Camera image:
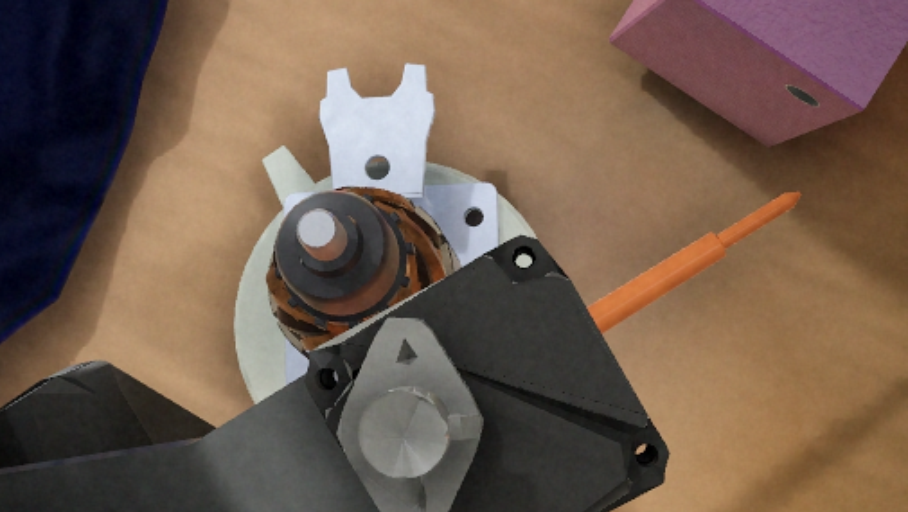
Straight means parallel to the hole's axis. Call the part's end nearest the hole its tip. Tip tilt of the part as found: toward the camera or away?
As found, the tip is tilted 4° away from the camera.

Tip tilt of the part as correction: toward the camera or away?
As correction, the tip should be tilted 4° toward the camera.

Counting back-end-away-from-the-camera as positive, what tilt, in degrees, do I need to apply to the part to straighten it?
4 degrees

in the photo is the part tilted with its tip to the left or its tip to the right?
right

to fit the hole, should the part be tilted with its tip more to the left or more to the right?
left

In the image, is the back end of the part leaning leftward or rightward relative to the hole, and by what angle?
Leftward, 25°

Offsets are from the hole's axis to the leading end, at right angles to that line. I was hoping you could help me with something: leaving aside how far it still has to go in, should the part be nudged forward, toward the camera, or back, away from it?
forward

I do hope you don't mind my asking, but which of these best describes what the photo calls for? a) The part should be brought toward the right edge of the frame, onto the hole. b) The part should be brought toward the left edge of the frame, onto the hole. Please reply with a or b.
b

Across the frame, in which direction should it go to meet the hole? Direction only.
left

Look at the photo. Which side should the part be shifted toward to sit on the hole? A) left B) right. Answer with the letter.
A
